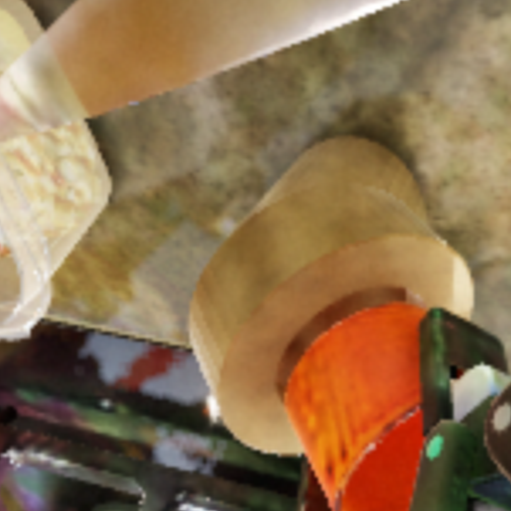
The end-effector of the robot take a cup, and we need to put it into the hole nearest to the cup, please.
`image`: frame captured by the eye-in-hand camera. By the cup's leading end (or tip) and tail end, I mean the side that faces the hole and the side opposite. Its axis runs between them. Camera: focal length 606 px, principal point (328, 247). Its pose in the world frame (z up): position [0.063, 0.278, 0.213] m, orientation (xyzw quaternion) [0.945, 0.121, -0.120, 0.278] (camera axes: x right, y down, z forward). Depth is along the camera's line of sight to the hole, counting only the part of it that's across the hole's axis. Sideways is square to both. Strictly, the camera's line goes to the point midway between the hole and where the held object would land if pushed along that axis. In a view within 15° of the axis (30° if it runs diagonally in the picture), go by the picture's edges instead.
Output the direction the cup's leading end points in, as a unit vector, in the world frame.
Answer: [-0.70, -0.01, -0.71]
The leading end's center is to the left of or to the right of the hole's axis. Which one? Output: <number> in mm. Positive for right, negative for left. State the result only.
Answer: -0.5
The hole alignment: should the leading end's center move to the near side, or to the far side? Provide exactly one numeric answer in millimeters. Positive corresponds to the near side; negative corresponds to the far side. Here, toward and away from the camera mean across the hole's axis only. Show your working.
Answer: Leading end at (361, 367), hole at (356, 355)
Gap along the axis ≈ 6.7 mm
Pushed straight in, it lands at (351, 351)
Its miss has a component of 6.4 px to the near side
Scale that way ≈ 2.01 px/mm
Offset = 6.4 / 2.01 = 3.2 mm
Final answer: -3.2
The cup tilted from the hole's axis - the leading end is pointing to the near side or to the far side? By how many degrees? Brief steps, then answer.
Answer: If it were straight, the cup would be seen about 55° from end-on
It's seen about 57° from end-on
Its tail end leans 57 - 55 = 2° to the far side, so its leading end points to the near side
Final answer: Near side, 2°
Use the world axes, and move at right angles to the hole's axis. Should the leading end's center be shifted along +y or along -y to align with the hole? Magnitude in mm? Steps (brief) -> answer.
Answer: Move right ≈ 0.5 mm, along [0.59, 0.56, -0.58]
Move to the far side ≈ 3.2 mm, along [0.42, -0.83, -0.37]
y: 0.5 × 0.56 + 3.2 × -0.83 = -2.4 mm
Final answer: -y, 2.4 mm
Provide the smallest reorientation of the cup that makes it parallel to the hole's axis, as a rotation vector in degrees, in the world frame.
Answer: [-1, -1, 1]
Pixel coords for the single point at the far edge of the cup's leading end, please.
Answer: (387, 403)
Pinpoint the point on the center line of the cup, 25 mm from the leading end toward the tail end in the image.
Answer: (409, 433)
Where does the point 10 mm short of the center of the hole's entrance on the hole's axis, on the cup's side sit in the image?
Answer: (372, 379)
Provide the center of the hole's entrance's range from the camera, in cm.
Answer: 18.6 cm
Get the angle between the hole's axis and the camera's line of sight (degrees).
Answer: 54°
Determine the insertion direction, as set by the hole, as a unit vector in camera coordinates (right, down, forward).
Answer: [-0.44, -0.54, 0.72]
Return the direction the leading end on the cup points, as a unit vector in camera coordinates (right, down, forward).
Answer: [-0.45, -0.55, 0.70]
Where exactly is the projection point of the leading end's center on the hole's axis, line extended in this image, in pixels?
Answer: (367, 371)
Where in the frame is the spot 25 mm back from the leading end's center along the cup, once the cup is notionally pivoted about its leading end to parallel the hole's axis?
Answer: (407, 433)
